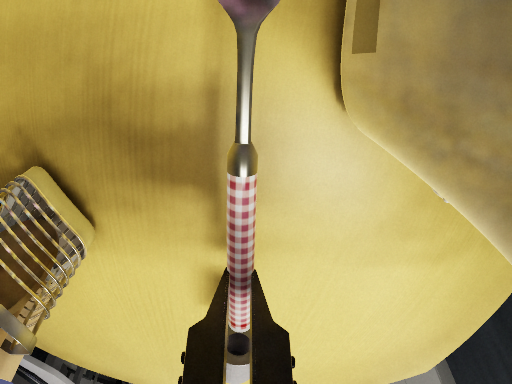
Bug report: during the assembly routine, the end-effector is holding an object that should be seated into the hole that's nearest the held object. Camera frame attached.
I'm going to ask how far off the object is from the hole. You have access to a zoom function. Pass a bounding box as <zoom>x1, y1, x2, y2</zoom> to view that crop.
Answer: <zoom>170, 240, 310, 380</zoom>
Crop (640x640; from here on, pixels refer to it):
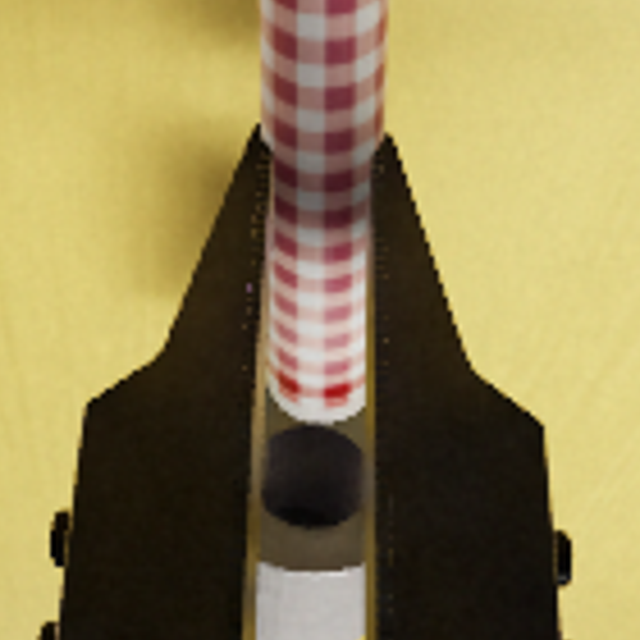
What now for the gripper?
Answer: Swing the object's back end 4° right, pivoting on its leading end. Move the object 3 mm towards the camera. Then push it straight in.
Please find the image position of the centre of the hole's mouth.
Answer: [311, 475]
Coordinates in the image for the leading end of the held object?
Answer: [321, 382]
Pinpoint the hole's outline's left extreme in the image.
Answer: [250, 465]
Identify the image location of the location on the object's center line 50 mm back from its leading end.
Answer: [323, 127]
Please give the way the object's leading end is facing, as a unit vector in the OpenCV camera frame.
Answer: [-0.05, 0.87, 0.49]
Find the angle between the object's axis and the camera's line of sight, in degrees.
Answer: 30°
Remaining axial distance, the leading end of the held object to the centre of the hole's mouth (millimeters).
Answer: 23 mm
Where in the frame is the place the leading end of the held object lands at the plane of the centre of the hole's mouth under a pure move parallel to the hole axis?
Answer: [309, 458]
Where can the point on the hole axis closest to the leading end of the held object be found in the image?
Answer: [323, 402]
